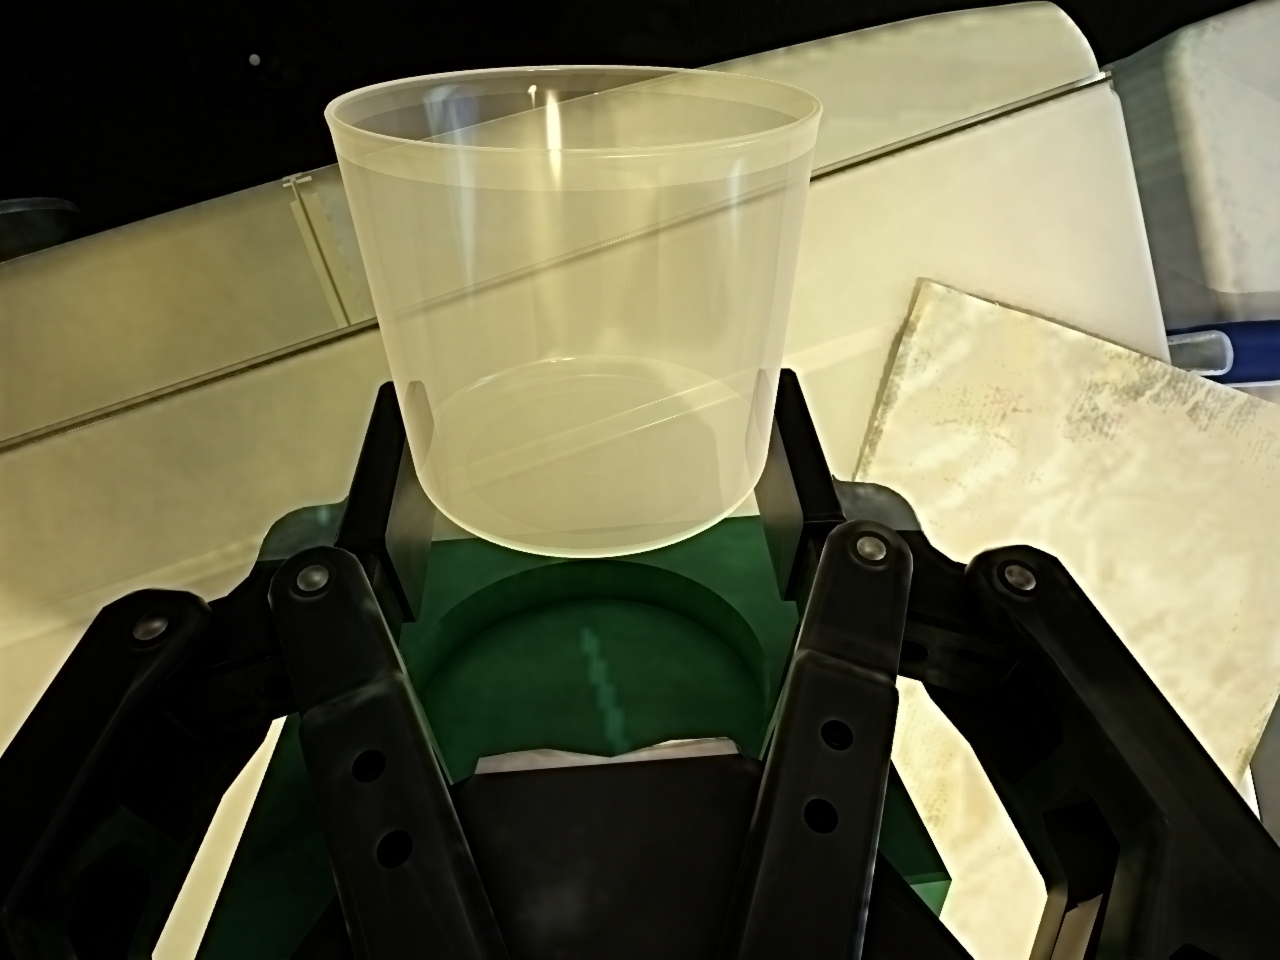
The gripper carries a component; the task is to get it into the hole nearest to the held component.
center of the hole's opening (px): (586, 667)
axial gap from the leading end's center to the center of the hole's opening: 36 mm
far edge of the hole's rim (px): (581, 560)
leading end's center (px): (593, 452)

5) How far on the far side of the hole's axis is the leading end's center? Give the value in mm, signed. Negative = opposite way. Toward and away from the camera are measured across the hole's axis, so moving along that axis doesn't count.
17
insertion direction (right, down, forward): [0.01, 0.87, 0.50]
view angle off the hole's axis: 46°
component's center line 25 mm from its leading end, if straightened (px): (586, 317)
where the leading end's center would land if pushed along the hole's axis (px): (601, 608)
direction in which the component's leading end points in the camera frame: [0.00, 0.81, 0.59]

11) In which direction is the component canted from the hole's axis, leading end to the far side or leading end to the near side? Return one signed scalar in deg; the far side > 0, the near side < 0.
6
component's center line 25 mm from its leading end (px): (587, 323)
